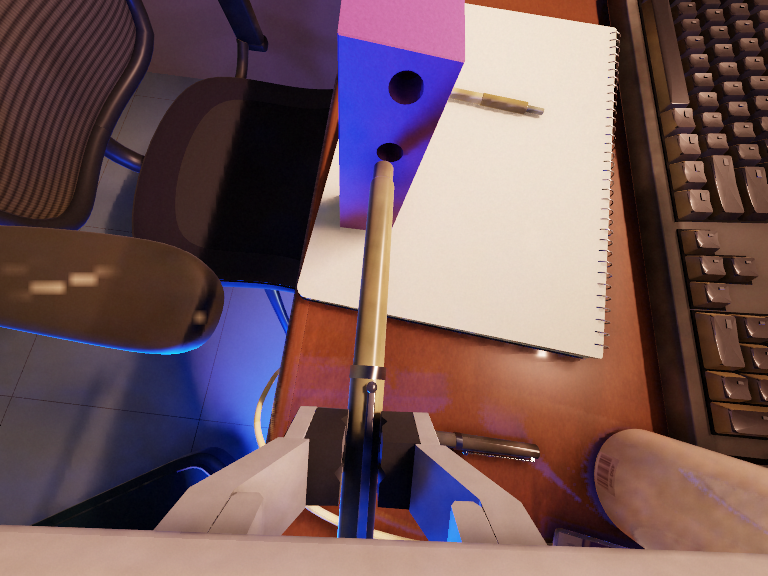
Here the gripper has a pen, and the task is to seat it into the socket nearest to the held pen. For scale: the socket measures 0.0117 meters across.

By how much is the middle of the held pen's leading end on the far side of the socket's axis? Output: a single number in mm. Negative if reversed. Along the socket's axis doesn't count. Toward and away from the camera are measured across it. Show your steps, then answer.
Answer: Leading end at [383, 167], socket at [389, 152]
Gap along the axis ≈ 4.5 mm
Pushed straight in, it lands at [384, 158]
Its miss has a component of 6.3 px farther from the camera
Scale that way ≈ 1.58 px/mm
Offset = 6.3 / 1.58 = 4.0 mm
Answer: 4.0
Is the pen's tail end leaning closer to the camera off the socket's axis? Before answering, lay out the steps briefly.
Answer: If it were straight, the pen would be seen about 53° from end-on
It's seen about 46° from end-on
Its tail end leans 53 - 46 = 7° closer to the camera, so its leading end points farther from the camera
Answer: yes
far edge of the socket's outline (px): [389, 162]
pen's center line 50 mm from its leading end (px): [375, 269]
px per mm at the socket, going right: 2.3
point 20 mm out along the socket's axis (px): [387, 193]
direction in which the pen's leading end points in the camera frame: [0.06, -0.94, 0.34]
